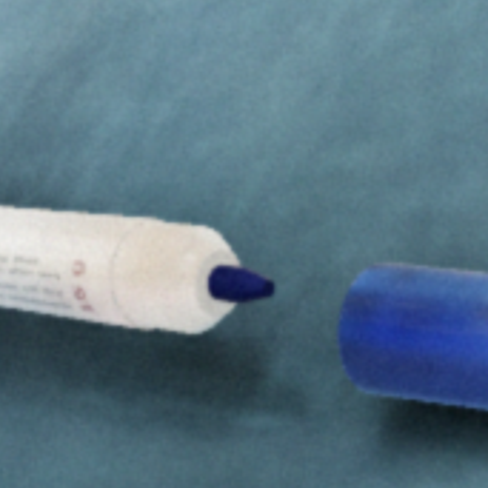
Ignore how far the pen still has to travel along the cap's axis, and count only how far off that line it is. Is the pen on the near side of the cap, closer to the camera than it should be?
Yes
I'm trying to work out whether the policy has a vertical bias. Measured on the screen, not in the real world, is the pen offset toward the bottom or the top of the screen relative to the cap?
Top
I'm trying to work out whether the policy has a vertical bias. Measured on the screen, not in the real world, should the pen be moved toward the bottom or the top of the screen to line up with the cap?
Bottom
